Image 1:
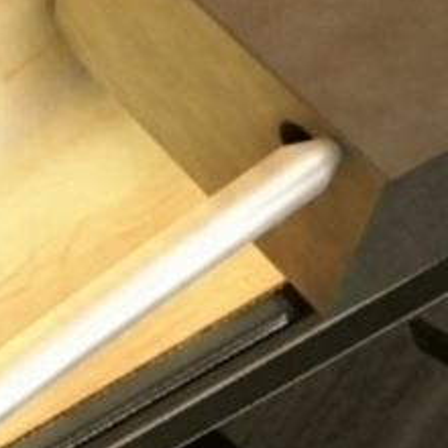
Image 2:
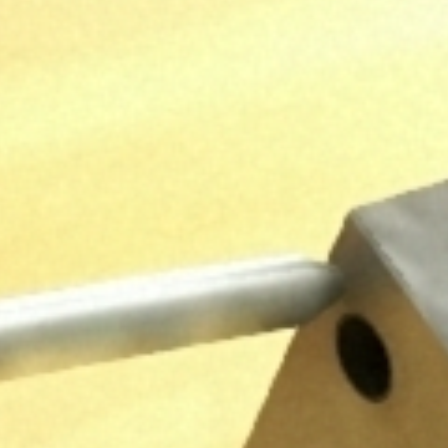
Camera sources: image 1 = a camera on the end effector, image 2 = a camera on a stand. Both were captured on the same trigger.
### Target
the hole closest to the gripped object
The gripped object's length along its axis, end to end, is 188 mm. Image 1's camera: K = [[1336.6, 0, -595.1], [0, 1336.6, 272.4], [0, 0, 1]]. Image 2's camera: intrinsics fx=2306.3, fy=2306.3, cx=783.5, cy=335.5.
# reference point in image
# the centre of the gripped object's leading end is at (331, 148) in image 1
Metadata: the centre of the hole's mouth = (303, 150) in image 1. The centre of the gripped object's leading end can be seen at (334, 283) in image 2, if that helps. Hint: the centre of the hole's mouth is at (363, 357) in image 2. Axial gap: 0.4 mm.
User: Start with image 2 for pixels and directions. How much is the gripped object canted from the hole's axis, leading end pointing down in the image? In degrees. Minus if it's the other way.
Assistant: +8
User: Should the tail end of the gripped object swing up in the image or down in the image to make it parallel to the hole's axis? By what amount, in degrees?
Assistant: Down, 8°
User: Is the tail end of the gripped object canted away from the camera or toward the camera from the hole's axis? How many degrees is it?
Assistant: Toward, 4°
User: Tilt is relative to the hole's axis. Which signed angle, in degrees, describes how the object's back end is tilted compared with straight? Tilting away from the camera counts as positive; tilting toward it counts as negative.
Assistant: -4°
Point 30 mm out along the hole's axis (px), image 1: (69, 281)
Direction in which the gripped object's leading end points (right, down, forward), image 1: [0.82, -0.58, -0.02]
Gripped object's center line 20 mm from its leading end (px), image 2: (127, 314)
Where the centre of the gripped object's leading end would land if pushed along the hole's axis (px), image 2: (338, 282)
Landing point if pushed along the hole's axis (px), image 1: (334, 146)
